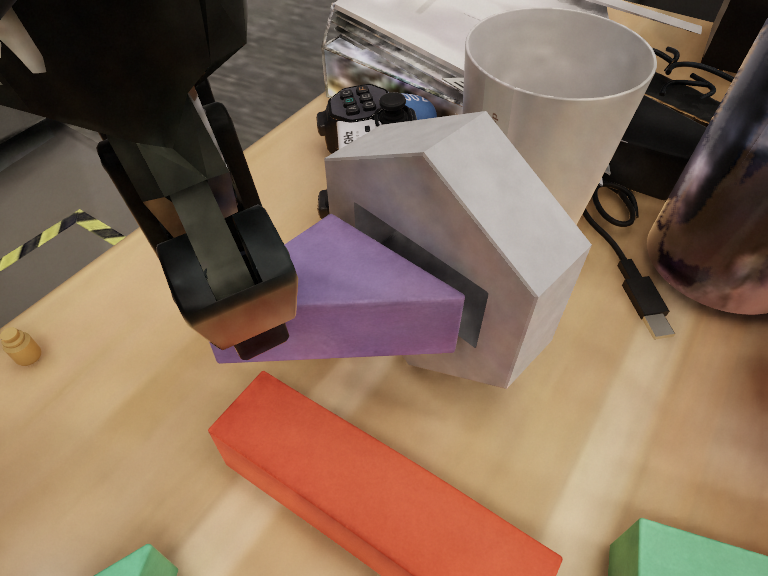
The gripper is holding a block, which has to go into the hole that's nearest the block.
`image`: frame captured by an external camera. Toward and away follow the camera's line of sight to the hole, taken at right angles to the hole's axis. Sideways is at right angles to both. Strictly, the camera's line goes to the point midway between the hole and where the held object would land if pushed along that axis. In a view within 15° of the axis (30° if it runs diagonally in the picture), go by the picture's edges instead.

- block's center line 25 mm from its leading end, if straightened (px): x=352, y=312
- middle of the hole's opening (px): x=414, y=274
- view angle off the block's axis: 58 degrees
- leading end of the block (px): x=393, y=280
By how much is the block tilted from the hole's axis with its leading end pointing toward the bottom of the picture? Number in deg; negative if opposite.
-2
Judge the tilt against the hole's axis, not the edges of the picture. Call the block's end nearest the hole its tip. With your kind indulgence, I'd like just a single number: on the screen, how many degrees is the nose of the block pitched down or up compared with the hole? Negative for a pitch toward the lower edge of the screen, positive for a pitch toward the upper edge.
+2°
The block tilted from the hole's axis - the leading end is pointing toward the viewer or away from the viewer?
away
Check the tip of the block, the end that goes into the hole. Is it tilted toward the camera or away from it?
Away from it
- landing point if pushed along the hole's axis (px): x=404, y=271
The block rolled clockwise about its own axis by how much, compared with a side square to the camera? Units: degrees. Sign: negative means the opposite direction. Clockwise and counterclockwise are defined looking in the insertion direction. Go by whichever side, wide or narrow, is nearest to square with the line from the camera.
-29
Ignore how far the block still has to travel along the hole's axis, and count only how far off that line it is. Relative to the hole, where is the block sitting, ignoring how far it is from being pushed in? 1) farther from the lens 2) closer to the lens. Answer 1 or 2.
1
